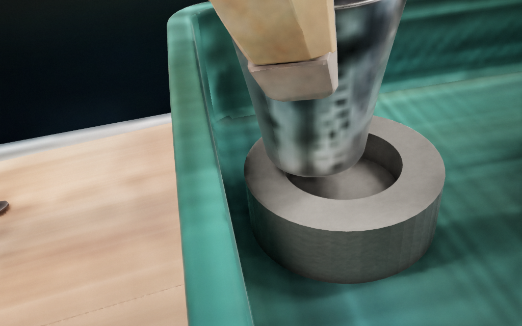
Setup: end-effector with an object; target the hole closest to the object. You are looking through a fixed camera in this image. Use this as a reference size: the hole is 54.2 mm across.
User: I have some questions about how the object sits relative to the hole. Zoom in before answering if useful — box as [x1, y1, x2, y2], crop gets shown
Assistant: [150, 0, 460, 310]
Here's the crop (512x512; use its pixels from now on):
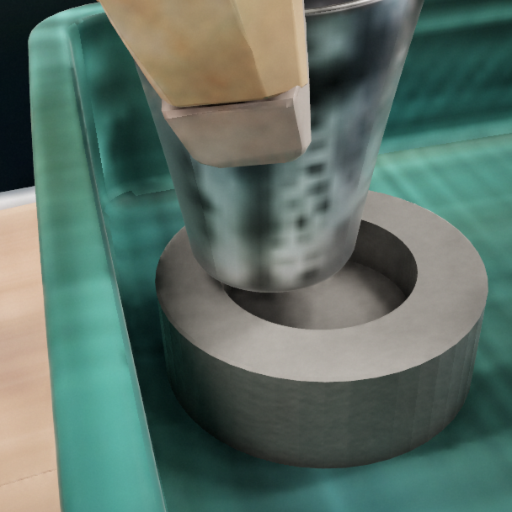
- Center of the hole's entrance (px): (316, 265)
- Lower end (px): (272, 246)
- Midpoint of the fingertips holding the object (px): (300, 105)
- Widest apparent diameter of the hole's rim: 198 px
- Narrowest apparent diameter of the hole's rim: 116 px
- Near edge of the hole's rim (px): (318, 329)
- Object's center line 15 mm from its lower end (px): (271, 200)
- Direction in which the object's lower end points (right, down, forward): [0.08, 0.80, 0.60]
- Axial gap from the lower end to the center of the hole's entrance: 4.6 mm
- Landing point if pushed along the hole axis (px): (272, 259)
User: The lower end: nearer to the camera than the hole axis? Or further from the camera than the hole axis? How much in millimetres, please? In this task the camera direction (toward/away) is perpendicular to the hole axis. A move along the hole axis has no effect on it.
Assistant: 2.7 mm further
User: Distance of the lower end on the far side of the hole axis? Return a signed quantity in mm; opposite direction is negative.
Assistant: 2.7
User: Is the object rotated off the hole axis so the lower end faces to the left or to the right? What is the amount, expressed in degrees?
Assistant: 0°
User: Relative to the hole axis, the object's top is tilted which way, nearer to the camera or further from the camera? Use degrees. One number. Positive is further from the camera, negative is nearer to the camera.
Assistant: -1
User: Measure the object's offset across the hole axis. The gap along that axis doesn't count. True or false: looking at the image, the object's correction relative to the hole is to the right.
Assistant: True
